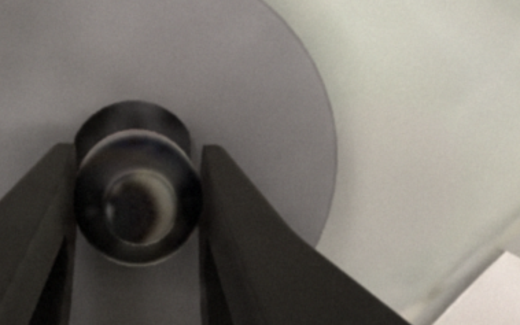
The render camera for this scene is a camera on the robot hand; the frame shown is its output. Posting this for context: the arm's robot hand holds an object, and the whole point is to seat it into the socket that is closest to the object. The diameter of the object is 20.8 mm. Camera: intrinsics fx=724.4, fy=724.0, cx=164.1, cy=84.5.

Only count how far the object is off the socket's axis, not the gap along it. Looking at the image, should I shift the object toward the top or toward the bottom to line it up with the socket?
Shift it toward the top of the image.
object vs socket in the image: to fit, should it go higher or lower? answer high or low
high
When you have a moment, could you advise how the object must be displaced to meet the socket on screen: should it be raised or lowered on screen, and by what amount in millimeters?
Raised, 4 mm
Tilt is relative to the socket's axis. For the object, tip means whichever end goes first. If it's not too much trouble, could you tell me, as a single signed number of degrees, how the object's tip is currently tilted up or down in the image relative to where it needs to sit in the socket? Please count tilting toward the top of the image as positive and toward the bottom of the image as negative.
-10.2°
